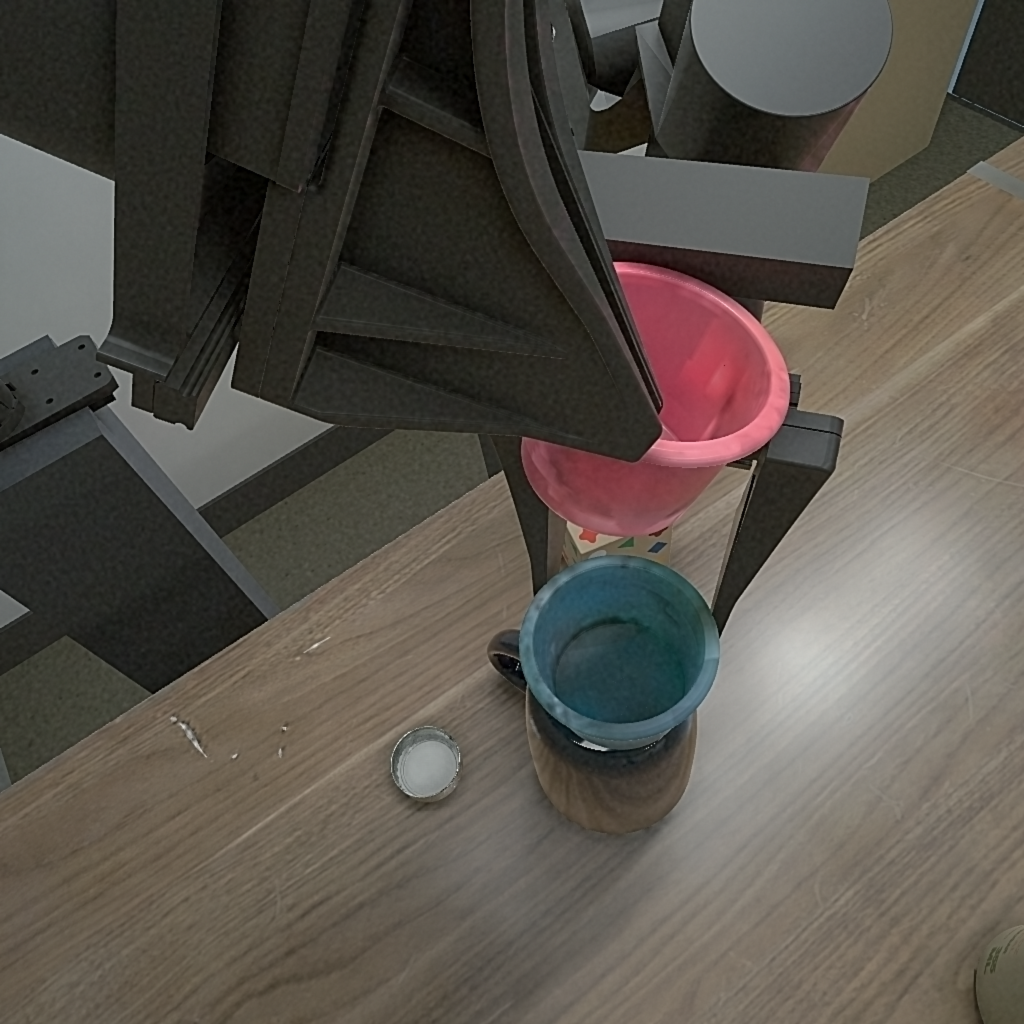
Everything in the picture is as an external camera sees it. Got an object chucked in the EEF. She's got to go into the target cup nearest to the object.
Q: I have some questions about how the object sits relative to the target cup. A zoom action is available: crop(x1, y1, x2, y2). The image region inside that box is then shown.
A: crop(280, 150, 890, 760)
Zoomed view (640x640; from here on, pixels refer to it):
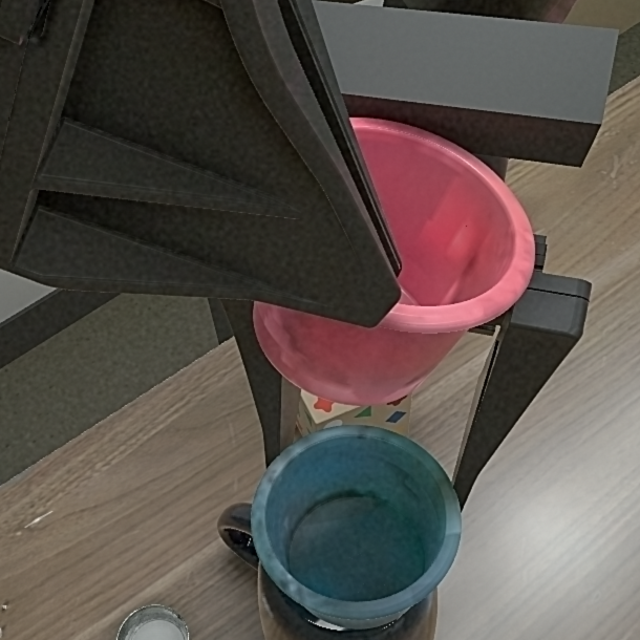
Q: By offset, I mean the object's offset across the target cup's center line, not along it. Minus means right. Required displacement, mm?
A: -1.6 mm
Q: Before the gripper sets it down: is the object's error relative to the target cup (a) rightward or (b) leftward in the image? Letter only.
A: b
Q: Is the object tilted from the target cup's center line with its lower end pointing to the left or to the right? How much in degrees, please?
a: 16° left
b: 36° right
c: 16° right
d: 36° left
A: a
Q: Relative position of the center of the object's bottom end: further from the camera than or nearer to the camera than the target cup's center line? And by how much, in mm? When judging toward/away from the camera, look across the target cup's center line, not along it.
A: Further, 16.8 mm
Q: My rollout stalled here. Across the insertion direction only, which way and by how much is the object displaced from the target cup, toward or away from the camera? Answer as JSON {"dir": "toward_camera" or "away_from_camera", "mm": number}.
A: {"dir": "away_from_camera", "mm": 16.8}
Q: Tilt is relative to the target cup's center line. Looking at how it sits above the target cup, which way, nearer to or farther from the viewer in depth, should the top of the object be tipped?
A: Toward the viewer
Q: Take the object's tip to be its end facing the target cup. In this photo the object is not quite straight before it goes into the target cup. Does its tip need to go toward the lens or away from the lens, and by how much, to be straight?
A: Away from the lens, 4°
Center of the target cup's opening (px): [354, 513]
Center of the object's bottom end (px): [344, 330]
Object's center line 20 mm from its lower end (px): [364, 282]
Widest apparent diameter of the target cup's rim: 180 px
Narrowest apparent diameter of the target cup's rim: 165 px
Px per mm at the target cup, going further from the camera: 2.6
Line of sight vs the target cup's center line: 23°
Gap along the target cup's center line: 91.7 mm
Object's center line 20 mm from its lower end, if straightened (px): [343, 286]
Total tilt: 17°
